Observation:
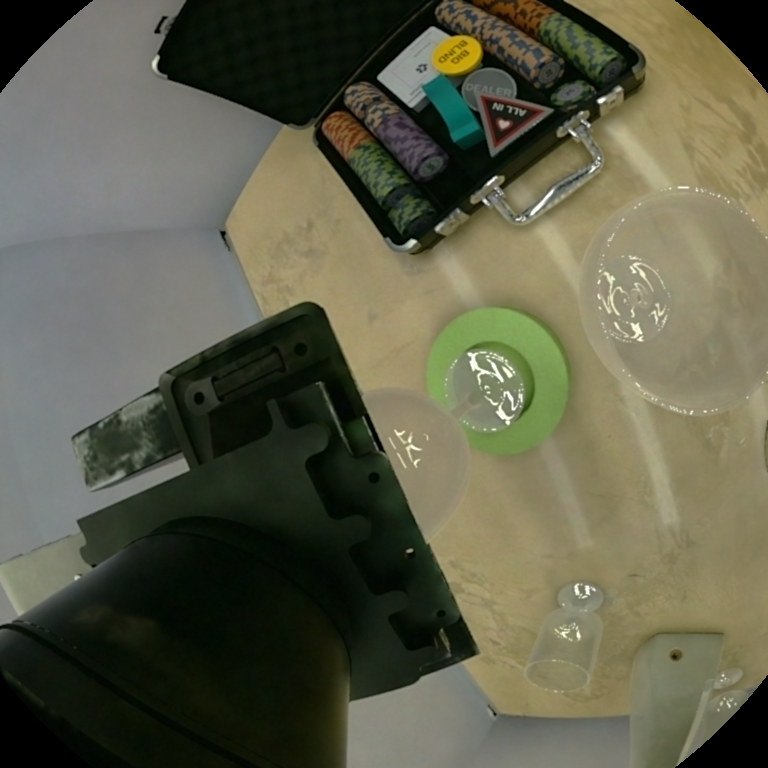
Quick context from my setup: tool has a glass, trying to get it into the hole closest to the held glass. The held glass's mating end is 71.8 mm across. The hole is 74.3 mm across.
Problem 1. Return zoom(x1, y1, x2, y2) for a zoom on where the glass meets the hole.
zoom(340, 270, 580, 510)
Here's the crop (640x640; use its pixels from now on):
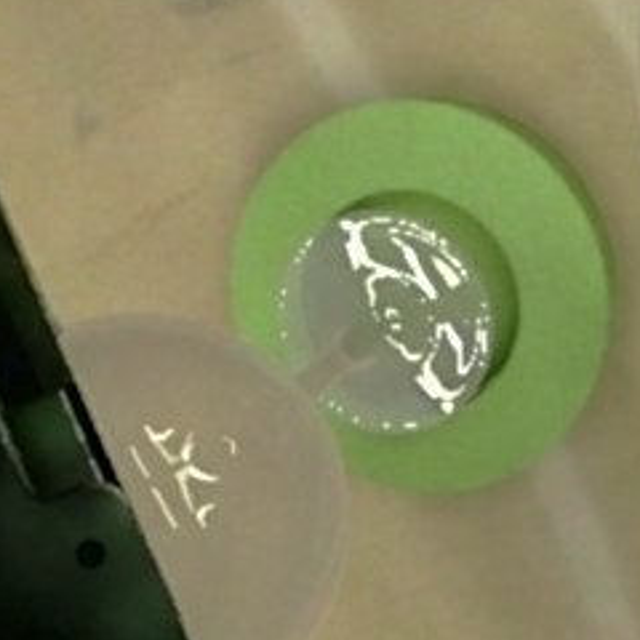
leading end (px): (382, 323)
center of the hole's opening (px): (406, 306)
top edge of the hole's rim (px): (415, 189)
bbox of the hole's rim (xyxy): [301, 189, 519, 417]
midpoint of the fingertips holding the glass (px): (69, 546)
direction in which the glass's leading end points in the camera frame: [0.57, -0.25, 0.78]
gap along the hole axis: 7 mm
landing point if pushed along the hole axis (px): (389, 317)
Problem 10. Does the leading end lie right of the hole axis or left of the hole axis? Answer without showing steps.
left
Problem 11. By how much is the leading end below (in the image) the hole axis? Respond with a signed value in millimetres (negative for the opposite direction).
5
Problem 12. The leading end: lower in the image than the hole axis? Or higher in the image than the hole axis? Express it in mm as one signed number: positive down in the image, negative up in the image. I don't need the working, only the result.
5
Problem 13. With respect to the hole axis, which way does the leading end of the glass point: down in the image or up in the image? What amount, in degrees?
up, 1 degree
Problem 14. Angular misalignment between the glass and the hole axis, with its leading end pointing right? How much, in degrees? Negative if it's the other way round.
-1
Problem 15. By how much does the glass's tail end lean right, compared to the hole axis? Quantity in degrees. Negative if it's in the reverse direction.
1
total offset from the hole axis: 7 mm
